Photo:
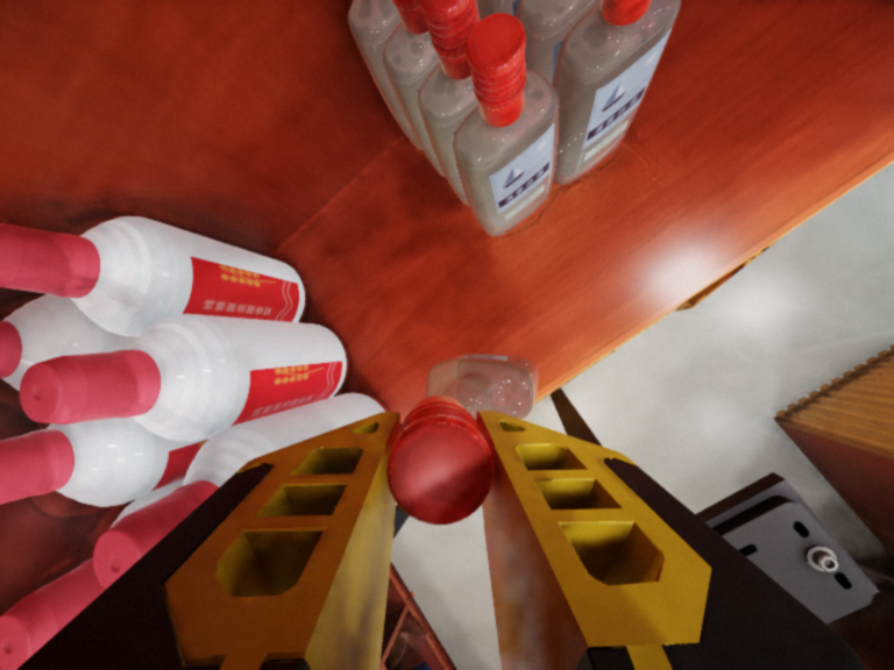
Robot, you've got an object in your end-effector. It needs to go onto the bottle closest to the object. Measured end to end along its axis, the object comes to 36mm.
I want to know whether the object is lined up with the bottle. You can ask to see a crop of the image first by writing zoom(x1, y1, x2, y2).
zoom(320, 310, 530, 520)
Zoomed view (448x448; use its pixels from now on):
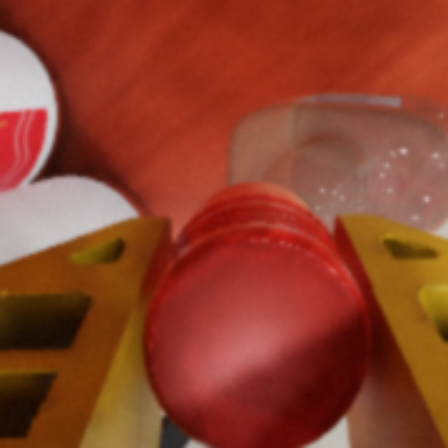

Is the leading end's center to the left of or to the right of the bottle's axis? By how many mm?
1.6 mm left

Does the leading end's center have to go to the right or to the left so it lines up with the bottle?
Right

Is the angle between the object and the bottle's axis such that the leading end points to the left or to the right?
Left

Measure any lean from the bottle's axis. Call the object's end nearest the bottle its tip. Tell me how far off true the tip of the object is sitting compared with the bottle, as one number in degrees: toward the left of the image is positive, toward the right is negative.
16°

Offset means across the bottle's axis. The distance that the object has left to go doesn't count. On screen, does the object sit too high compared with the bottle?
No

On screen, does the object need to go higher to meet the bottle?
Yes
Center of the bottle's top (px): (304, 200)
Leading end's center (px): (253, 251)
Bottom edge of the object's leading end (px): (253, 323)
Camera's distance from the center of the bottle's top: 13.8 cm
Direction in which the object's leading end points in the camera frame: [-0.03, 0.03, 1.00]
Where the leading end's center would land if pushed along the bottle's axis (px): (296, 210)
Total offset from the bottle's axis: 2.5 mm
